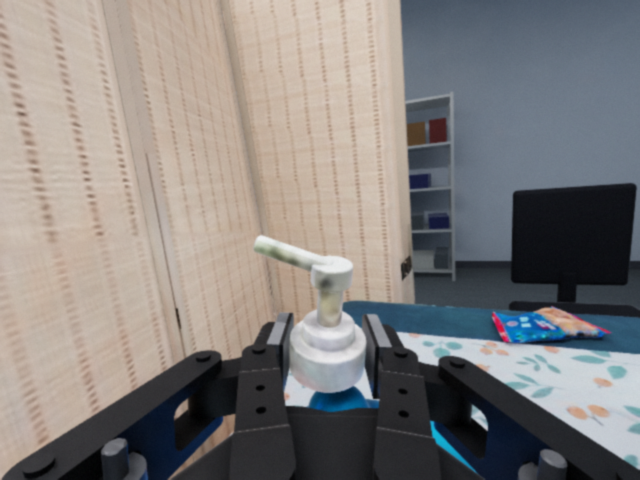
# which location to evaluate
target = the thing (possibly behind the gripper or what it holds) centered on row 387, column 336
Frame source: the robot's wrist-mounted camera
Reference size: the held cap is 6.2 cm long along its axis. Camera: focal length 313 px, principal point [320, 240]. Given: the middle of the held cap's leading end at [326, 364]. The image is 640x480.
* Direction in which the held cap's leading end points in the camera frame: [-0.04, 0.94, 0.32]
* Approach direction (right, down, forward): [0.09, 0.98, 0.18]
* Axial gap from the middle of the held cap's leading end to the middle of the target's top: 8.6 mm
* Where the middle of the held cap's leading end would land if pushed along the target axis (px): [327, 380]

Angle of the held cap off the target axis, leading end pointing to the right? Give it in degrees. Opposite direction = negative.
-7

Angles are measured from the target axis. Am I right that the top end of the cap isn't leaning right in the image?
No

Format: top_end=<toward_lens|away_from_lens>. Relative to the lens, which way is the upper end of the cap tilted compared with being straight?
top_end=toward_lens

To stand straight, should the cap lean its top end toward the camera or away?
away

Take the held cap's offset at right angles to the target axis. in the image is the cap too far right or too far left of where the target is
too far left

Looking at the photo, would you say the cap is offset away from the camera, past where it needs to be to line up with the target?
Yes

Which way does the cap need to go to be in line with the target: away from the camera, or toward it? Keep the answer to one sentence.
It needs to go toward the camera.
